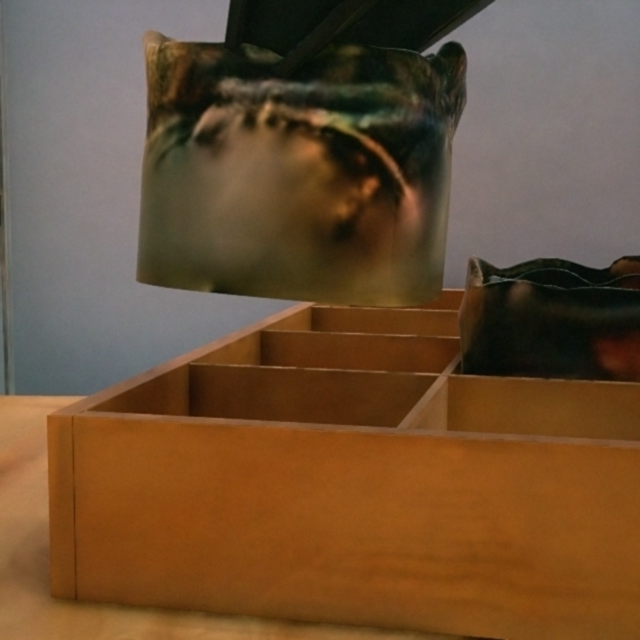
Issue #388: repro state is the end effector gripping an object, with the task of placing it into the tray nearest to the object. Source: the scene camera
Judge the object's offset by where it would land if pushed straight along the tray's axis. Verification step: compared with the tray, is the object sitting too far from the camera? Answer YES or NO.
NO
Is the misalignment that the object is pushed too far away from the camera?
No
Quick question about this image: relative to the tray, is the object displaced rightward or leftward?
It's displaced rightward.
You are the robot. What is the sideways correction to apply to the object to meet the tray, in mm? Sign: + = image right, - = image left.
-5 mm
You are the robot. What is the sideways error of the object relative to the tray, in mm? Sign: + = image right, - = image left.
+5 mm
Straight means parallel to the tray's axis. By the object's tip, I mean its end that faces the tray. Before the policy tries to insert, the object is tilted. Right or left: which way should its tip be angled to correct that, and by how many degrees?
Right, 3 degrees
